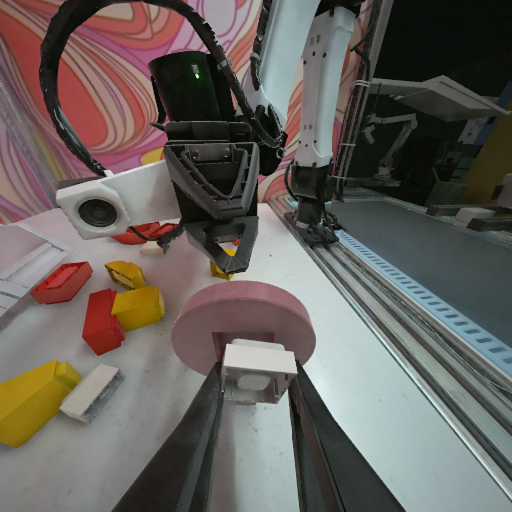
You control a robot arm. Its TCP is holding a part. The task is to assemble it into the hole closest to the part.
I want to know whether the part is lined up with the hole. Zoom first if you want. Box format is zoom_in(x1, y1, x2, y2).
zoom_in(200, 270, 350, 420)
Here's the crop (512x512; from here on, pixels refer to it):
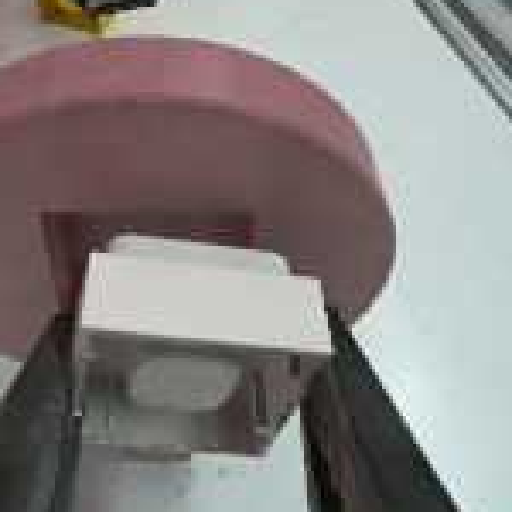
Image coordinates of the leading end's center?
[183, 293]
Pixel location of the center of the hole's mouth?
[149, 273]
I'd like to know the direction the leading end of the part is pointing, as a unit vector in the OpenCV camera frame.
[-0.01, -0.52, 0.86]
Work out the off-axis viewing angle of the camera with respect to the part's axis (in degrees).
60.9
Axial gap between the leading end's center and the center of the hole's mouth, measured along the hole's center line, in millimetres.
5.7 mm
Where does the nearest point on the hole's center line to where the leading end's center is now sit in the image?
[147, 308]
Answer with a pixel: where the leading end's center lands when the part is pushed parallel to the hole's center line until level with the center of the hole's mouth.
[183, 257]
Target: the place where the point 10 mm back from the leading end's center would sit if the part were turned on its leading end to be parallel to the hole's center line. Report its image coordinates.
[182, 365]
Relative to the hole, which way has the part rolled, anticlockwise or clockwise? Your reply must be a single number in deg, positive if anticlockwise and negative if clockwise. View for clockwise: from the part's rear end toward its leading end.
-11.9
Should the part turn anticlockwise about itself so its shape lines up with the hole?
yes
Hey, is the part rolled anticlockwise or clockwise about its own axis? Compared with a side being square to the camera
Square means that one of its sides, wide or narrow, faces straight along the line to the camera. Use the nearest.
clockwise
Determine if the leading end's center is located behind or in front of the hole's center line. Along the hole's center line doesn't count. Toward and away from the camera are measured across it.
in front
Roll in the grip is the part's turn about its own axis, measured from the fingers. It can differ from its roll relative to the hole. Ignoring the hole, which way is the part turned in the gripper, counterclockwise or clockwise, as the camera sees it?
It's turned clockwise in the gripper.
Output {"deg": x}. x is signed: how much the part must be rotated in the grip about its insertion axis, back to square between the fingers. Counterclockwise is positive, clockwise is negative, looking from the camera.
{"deg": 12.0}
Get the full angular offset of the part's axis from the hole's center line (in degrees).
0.7
